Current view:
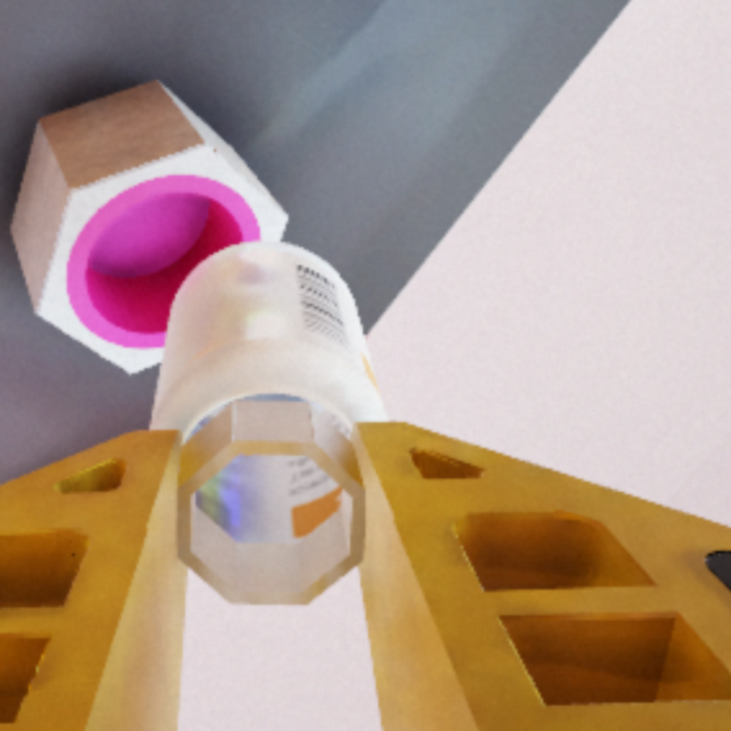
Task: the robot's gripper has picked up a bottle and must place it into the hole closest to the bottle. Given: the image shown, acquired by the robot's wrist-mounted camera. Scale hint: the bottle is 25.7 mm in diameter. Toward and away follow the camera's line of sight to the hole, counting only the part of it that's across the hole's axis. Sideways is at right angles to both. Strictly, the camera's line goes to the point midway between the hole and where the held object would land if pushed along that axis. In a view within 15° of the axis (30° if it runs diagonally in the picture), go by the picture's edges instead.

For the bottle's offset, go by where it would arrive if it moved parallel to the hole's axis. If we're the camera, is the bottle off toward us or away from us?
toward us

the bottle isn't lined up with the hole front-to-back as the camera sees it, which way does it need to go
back, away from the camera

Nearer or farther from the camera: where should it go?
farther

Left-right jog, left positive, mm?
7.7 mm

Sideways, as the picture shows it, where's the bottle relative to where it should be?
Too far right

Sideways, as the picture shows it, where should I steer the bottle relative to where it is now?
Further left

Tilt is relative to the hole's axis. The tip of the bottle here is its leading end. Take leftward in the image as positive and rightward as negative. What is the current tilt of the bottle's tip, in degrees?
-14°

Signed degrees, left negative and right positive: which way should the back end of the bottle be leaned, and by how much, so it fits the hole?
+14°

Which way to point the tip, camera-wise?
Toward the camera.
